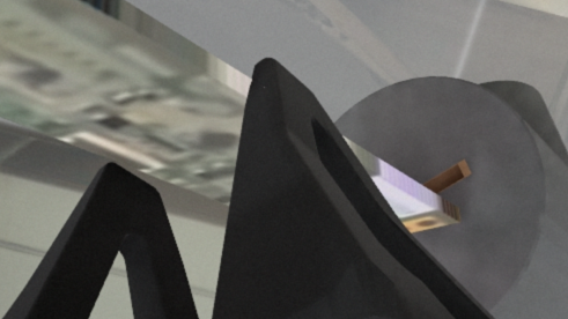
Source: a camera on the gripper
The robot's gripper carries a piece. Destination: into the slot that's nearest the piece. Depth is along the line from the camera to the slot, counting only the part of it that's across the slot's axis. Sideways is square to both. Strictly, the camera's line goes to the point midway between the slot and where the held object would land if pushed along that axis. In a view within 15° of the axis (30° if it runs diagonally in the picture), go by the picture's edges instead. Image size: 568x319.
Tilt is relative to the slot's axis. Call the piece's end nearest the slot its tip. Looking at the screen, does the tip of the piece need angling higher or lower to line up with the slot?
Lower
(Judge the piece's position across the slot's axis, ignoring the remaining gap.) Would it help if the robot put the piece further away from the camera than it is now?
Yes
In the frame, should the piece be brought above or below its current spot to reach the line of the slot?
Above
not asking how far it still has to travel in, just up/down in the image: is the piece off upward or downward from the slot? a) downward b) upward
a
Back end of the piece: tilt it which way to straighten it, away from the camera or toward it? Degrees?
Away from the camera, 4.3°
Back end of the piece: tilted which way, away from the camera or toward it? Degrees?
Toward the camera, 4.3°
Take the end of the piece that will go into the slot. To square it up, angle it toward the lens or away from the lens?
Toward the lens
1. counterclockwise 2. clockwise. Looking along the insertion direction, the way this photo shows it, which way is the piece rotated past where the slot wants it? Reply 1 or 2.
2
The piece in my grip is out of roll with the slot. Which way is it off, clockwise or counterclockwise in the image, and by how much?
Clockwise, by 17.2°.
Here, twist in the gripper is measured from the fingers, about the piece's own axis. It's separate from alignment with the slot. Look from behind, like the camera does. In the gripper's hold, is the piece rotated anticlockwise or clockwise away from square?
It's rotated clockwise by 16.1 degrees.
